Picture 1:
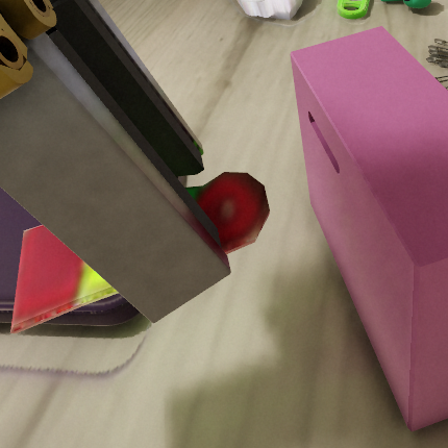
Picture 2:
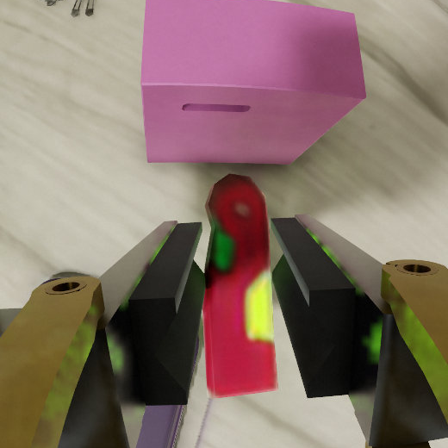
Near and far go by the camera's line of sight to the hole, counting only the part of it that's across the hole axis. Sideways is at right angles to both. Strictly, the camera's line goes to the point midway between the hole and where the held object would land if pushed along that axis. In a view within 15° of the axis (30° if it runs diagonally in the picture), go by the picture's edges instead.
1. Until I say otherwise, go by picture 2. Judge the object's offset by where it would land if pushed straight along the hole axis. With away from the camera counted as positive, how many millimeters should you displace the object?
-7.9 mm
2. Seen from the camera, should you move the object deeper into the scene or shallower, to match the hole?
Shallower
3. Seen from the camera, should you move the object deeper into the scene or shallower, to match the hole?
Shallower
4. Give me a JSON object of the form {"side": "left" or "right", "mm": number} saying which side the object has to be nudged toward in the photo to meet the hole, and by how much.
{"side": "left", "mm": 5.7}
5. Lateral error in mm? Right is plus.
5.7 mm
